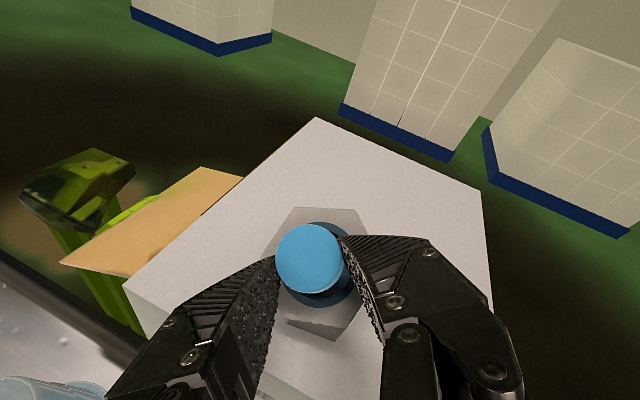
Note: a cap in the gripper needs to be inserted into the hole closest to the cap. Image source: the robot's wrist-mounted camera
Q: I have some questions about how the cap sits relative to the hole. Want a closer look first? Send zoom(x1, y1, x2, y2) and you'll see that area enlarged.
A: zoom(250, 180, 380, 310)
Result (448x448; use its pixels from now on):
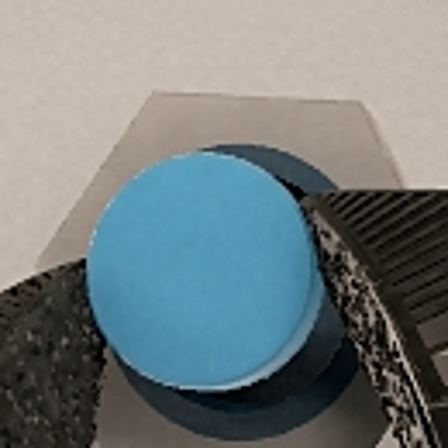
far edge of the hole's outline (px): [123, 287]
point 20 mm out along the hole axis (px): [195, 288]
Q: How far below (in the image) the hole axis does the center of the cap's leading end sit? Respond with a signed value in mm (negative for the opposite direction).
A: -2
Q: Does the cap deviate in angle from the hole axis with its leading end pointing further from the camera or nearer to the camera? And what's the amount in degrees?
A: further, 8°
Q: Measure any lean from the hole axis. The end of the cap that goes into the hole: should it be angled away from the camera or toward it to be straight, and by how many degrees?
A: Toward the camera, 8°
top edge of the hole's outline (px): [233, 168]
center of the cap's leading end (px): [215, 275]
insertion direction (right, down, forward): [0.27, 0.21, 0.94]
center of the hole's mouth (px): [234, 287]
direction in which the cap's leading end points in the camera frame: [0.12, 0.29, 0.95]
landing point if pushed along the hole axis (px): [232, 275]
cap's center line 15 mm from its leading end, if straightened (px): [183, 274]
